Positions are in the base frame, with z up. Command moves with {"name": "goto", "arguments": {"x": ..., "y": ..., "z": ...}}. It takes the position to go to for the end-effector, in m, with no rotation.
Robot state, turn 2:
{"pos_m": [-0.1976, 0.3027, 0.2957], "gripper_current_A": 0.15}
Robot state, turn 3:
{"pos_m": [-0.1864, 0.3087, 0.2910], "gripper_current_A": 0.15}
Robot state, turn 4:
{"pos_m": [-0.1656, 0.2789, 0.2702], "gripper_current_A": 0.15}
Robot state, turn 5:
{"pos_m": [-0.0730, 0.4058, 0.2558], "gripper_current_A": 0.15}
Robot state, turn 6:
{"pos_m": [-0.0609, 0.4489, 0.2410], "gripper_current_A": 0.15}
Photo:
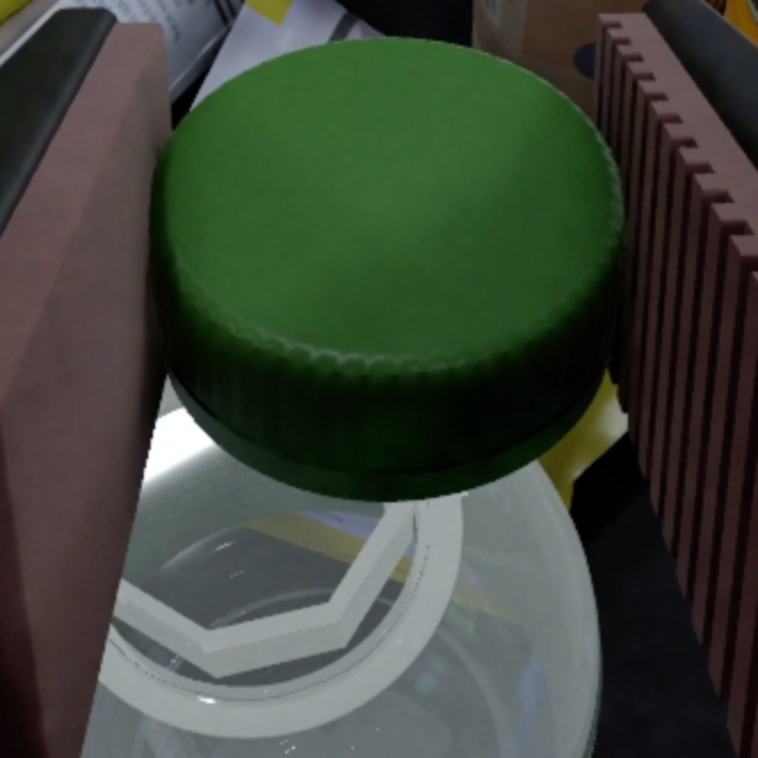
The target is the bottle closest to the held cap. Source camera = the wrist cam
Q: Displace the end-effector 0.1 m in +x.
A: {"name": "goto", "arguments": {"x": 0.0391, "y": 0.4489, "z": 0.2410}}
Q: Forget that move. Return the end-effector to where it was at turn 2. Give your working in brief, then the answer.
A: Now at [-0.0609, 0.4489, 0.2410]
Move by [-0.1367, -0.1462, 0.0547]
x: -0.0609 - 0.1367 = -0.1976
y: 0.4489 - 0.1462 = 0.3027
z: 0.2410 + 0.0547 = 0.2957
Answer: {"name": "goto", "arguments": {"x": -0.1976, "y": 0.3027, "z": 0.2957}}
